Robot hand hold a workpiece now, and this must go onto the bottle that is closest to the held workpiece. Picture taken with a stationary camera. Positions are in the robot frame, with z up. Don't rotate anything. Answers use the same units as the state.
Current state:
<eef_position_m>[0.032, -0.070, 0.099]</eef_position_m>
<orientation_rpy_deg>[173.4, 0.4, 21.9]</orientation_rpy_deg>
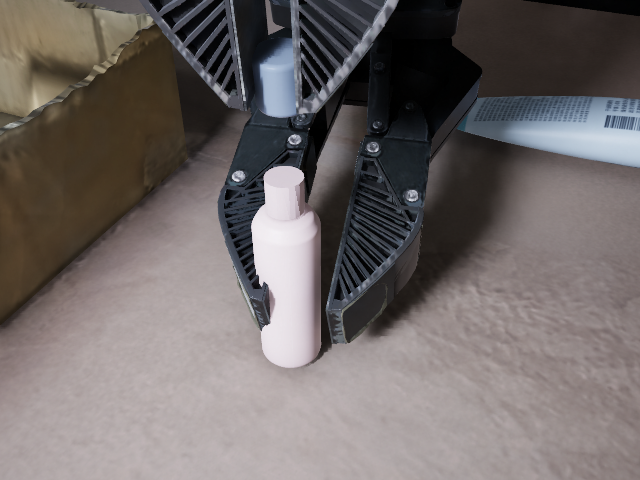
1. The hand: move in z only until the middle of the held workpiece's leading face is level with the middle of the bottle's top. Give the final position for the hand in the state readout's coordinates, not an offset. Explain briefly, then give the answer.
Now at [0.032, -0.070, 0.099]
Move by [0.000, 0.000, -0.022]
x: 0.032 + 0.000 = 0.032
y: -0.070 + 0.000 = -0.070
z: 0.099 - 0.022 = 0.077
Final answer: [0.032, -0.070, 0.077]
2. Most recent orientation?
[173.4, 0.4, 21.9]
